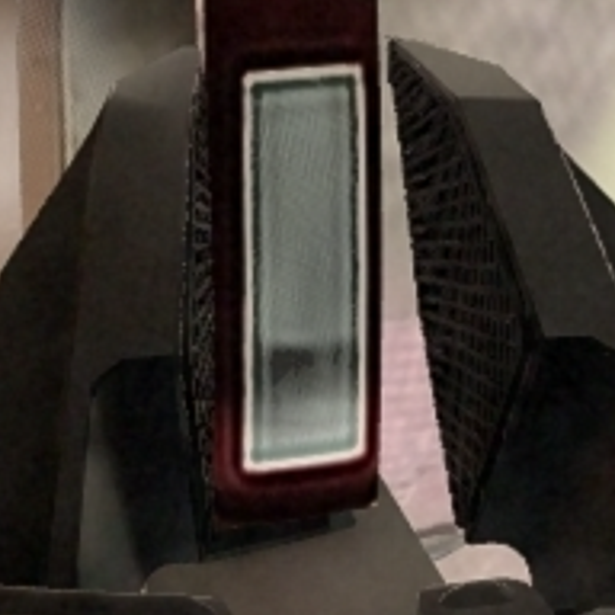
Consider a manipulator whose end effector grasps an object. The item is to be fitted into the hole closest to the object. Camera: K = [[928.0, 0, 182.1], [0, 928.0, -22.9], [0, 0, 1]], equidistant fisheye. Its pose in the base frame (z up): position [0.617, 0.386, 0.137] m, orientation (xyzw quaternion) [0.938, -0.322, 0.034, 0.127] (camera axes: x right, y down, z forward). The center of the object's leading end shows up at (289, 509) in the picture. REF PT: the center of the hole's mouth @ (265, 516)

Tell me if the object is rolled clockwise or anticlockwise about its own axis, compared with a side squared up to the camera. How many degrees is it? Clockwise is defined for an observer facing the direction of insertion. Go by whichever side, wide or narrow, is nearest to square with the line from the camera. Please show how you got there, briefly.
Across its leading end, its midline runs from (208, 516) to (369, 501)
Square to the camera, that would run from (208, 510) to (371, 506)
So it's rolled about 10° anticlockwise
So: Anticlockwise, 10 degrees
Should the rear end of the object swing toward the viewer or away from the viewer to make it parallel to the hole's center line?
Toward
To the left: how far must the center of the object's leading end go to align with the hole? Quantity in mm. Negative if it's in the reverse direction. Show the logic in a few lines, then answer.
Leading end at (289, 509), hole at (265, 516)
Gap along the axis ≈ 1.4 mm
Pushed straight in, it lands at (289, 517)
Its miss has a component of 24.5 px to the right
Scale that way ≈ 8.63 px/mm
Offset = 24.5 / 8.63 = 2.8 mm
So: 2.8
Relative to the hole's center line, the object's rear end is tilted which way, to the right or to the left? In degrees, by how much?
Right, 1 degree
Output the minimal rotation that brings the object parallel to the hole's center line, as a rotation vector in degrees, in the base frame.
[17, -10, 6]
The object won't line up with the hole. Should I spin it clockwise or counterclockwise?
Spin it 7° counterclockwise.
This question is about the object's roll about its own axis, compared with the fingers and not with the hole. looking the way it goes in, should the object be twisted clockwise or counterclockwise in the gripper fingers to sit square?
clockwise
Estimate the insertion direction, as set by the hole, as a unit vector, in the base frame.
[-0.53, -0.84, 0.00]
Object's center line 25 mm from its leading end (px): (287, 307)
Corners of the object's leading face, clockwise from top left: (204, 498), (359, 485), (379, 518), (212, 534)
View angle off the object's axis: 64 degrees
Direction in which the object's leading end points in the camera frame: [0.03, 0.99, -0.12]
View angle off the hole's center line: 43 degrees
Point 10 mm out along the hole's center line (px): (262, 457)
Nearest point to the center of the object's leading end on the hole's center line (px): (265, 508)
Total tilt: 20 degrees
